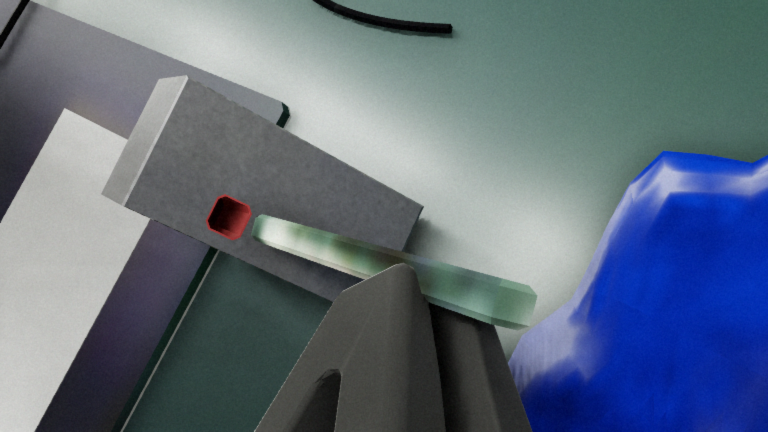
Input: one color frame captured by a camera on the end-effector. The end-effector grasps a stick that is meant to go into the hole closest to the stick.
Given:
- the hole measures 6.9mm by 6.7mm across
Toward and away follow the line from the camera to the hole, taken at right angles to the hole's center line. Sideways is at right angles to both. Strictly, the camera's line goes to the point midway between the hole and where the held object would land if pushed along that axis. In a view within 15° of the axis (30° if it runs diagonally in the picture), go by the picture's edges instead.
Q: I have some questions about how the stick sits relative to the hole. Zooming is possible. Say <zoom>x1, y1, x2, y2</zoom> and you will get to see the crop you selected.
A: <zoom>170, 150, 350, 330</zoom>
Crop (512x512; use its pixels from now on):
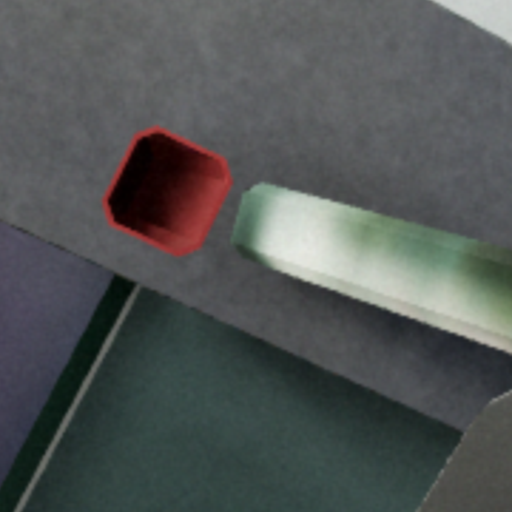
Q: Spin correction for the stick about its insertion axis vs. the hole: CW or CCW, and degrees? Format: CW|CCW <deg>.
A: CW 10.7
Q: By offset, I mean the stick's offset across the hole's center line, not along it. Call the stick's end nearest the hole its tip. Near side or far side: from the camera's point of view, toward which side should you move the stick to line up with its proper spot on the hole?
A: Near side
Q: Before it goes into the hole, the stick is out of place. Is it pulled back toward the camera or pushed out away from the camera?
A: Pushed out
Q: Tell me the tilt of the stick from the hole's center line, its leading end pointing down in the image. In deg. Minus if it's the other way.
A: +1.2
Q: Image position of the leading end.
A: (274, 225)
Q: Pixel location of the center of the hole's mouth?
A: (167, 191)
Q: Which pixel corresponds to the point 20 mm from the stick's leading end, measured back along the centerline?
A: (391, 261)
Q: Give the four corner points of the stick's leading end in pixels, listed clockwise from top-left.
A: (247, 178), (320, 198), (300, 271), (226, 253)
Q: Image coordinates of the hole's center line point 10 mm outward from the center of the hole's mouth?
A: (213, 209)
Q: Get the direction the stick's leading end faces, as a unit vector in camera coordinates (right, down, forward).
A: [-0.46, -0.09, 0.88]
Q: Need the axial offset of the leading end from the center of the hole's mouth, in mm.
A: 7.8
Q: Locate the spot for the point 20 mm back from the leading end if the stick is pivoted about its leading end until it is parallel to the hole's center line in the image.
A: (387, 268)
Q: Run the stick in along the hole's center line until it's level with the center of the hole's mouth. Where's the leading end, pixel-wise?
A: (236, 211)
